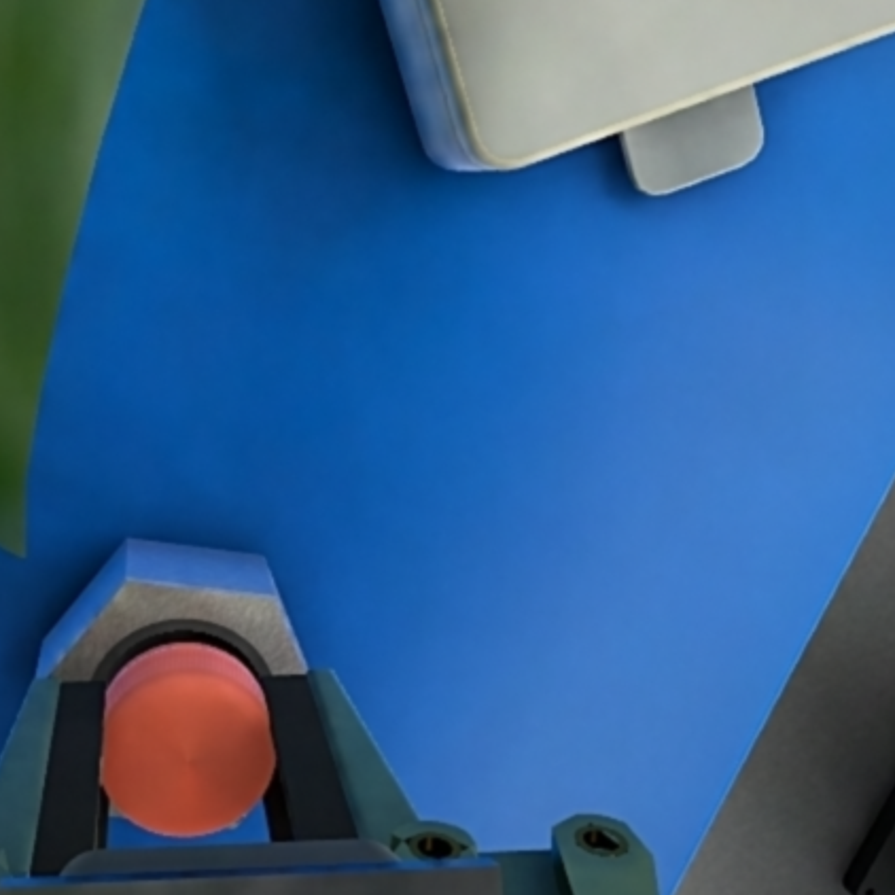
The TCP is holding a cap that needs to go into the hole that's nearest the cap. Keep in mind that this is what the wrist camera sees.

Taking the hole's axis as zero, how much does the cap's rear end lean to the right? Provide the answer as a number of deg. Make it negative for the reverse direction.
1

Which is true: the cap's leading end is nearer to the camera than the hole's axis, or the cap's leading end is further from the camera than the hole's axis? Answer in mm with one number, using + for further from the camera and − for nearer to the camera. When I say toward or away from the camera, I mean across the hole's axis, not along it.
-5

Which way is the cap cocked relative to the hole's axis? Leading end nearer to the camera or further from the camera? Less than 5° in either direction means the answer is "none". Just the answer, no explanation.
none
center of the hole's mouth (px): (182, 708)
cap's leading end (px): (182, 716)
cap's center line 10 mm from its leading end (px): (186, 745)
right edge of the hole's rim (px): (265, 700)
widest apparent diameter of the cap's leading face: 165 px
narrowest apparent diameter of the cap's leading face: 150 px
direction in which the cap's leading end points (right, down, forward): [-0.08, -0.20, 0.98]
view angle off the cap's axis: 27°
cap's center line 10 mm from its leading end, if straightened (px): (185, 747)
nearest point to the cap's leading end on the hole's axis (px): (184, 740)
